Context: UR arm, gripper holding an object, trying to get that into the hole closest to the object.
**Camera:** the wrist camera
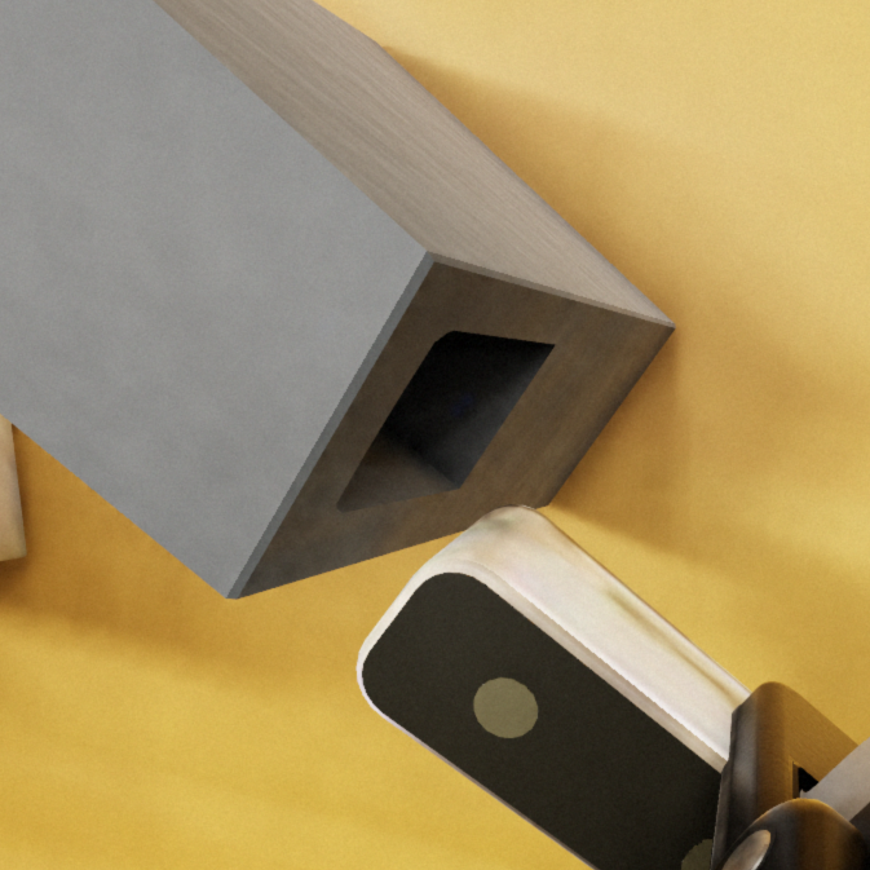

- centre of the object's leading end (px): [425, 576]
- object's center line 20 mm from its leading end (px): [592, 708]
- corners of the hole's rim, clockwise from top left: [441, 328], [555, 344], [459, 488], [327, 516]
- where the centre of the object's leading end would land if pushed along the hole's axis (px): [361, 521]
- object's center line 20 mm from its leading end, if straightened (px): [588, 715]
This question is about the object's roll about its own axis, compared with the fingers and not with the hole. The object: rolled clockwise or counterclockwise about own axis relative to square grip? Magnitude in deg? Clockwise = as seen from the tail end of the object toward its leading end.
1.7° clockwise
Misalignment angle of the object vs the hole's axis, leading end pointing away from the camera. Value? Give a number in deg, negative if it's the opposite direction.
-9.8
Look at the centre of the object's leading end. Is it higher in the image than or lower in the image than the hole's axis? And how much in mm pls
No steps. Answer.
12.6 mm lower
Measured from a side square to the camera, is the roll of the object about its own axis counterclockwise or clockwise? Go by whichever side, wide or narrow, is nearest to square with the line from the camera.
counterclockwise
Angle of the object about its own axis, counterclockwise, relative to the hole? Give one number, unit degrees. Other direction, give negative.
-3.3
